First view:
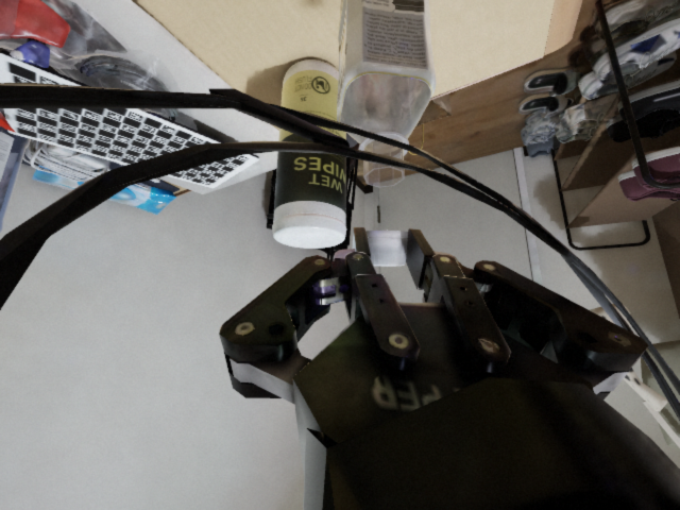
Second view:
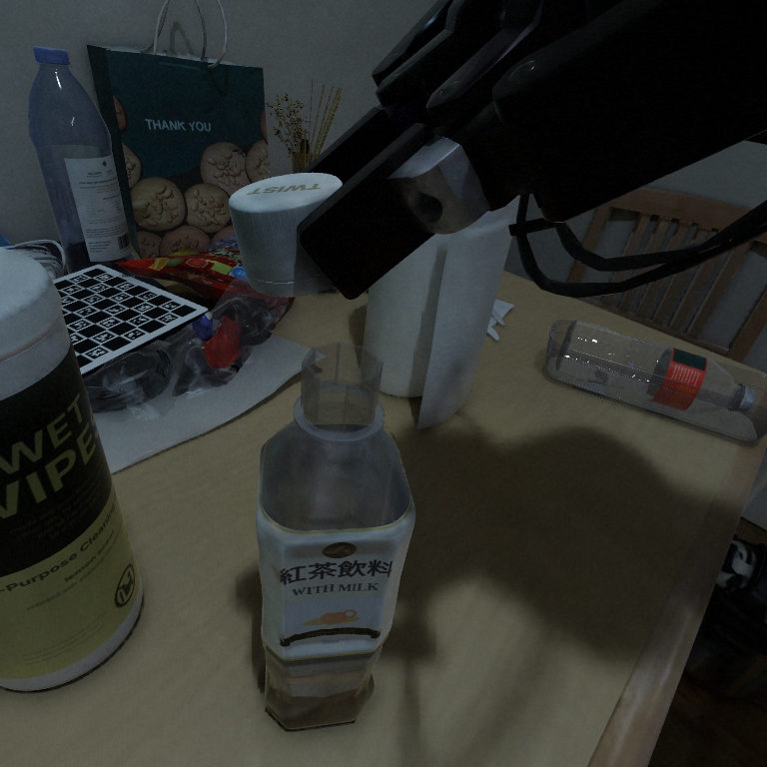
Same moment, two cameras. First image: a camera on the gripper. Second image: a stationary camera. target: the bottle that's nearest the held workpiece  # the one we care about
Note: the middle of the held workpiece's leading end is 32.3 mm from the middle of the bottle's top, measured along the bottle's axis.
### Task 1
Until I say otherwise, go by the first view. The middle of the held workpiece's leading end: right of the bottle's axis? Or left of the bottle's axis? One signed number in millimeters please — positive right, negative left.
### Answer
-2
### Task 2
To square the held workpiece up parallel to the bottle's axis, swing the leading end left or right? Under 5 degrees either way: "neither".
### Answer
neither
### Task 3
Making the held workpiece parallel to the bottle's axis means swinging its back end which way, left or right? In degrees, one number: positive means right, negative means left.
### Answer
2
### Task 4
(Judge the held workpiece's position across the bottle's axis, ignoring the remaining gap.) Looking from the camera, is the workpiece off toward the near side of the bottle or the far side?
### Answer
Far side
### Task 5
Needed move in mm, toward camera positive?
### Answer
13 mm
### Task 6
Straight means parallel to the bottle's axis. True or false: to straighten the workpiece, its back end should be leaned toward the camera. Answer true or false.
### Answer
true
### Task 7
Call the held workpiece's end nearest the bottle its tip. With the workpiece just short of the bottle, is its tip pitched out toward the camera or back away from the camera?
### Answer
Out toward the camera
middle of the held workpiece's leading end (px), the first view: (383, 232)
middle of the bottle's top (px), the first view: (384, 177)
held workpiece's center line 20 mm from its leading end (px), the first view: (382, 262)
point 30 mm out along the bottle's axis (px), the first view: (385, 221)
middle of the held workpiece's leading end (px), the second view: (304, 268)
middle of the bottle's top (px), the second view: (343, 362)
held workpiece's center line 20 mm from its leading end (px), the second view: (287, 195)
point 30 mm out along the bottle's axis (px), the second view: (350, 275)
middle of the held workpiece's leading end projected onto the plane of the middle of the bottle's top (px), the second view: (302, 365)
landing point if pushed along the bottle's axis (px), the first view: (382, 187)
